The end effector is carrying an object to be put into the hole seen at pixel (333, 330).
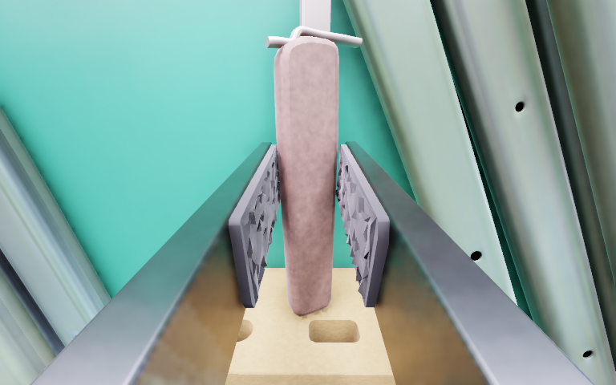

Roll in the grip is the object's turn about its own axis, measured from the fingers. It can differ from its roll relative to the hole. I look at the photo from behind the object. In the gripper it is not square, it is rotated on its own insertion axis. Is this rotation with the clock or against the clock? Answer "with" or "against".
against
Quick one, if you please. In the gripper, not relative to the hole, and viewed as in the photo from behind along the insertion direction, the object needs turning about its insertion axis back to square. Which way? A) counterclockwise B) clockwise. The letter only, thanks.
B
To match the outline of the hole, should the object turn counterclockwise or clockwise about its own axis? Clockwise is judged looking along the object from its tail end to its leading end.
Clockwise
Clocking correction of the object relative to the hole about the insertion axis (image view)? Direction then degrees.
CW 25.7 deg
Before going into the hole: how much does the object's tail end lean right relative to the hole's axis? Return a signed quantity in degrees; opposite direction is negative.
0.1
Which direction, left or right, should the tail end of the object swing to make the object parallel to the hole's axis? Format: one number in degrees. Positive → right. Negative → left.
-0.1
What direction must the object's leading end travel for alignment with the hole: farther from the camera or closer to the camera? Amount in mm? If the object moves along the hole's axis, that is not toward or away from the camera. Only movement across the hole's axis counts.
Closer, 11.5 mm
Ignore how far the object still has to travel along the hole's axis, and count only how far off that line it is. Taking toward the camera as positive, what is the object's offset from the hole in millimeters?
-11.5 mm
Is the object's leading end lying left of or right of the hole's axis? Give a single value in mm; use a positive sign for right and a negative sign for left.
-10.0
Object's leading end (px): (309, 307)
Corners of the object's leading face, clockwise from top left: (289, 306), (320, 295), (330, 308), (297, 320)
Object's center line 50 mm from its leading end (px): (309, 198)
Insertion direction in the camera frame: [0.01, 0.97, 0.25]
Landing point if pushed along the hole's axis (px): (309, 308)
